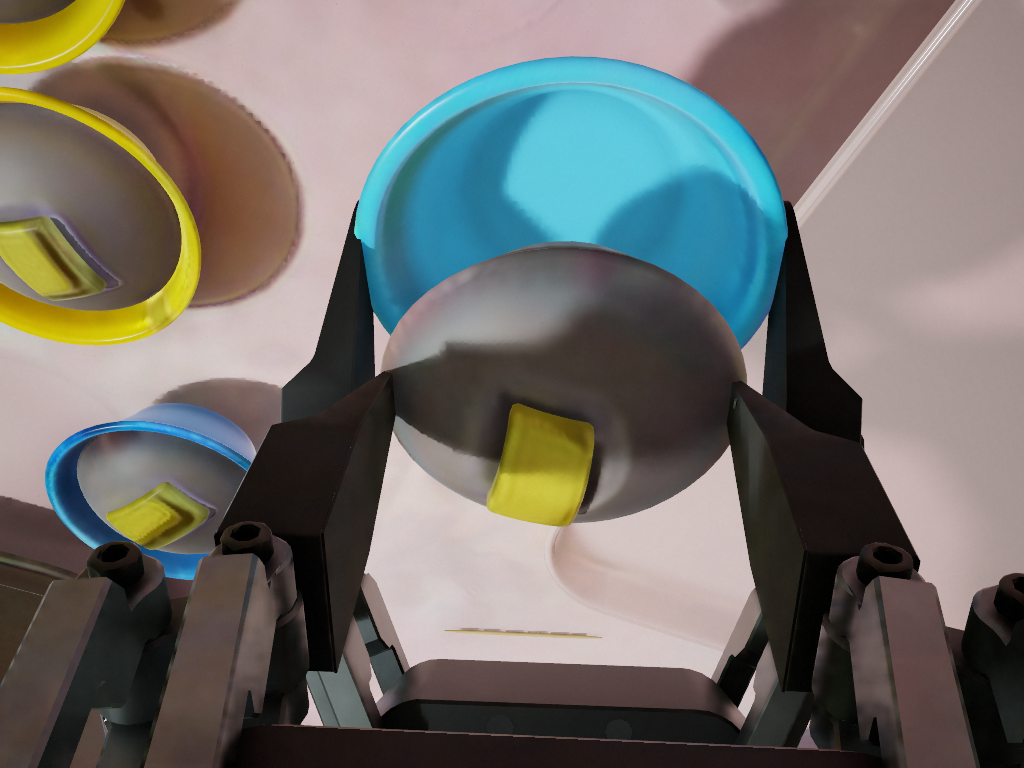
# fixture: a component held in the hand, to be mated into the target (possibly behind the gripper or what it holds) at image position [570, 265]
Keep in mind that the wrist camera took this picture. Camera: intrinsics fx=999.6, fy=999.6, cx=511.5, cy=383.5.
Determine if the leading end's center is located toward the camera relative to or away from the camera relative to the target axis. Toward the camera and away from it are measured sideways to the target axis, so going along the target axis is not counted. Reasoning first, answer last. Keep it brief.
Leading end at [565, 330], target at [570, 265]
Gap along the axis ≈ 2.3 mm
Pushed straight in, it lands at [565, 322]
Its miss has a component of 56.8 px away from the camera
Scale that way ≈ 4.32 px/mm
Offset = 56.8 / 4.32 = 13.1 mm
Answer: Away
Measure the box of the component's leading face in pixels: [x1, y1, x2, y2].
[453, 236, 679, 411]
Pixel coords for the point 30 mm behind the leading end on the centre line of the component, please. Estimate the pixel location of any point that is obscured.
[562, 449]
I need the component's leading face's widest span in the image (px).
227 px
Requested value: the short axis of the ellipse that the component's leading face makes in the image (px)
174 px
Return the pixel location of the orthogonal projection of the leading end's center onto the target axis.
[570, 273]
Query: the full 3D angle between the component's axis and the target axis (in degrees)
0°
